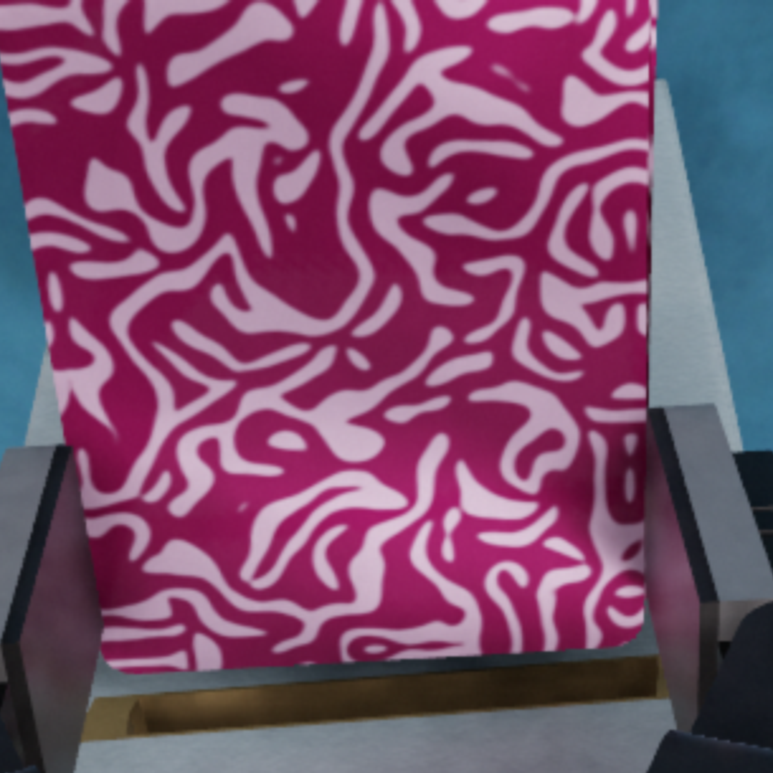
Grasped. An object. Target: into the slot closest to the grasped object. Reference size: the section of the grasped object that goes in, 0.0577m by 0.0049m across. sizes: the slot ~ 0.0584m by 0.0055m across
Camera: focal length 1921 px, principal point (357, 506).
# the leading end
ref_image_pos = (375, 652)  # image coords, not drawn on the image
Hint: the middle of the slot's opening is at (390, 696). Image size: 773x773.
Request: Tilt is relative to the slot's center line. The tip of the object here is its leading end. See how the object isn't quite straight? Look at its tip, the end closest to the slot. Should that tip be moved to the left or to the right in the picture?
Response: Right
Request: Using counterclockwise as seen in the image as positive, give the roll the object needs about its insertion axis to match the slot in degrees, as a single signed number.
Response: -2
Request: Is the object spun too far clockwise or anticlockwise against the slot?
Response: anticlockwise
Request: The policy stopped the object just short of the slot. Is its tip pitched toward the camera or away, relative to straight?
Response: Its tip is pitched toward the camera.
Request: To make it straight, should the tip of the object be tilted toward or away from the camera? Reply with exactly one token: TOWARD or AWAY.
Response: AWAY
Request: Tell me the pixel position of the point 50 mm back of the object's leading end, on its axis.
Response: (344, 214)
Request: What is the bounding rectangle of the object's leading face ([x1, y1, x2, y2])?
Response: [114, 627, 630, 679]
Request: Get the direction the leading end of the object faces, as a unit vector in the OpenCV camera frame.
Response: [0.06, 0.85, 0.52]
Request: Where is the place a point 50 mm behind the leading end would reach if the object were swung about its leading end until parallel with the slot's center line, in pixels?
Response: (308, 270)
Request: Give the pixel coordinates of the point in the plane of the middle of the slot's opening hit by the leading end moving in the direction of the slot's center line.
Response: (383, 696)
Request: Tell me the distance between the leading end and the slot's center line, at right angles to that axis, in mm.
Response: 0.8 mm
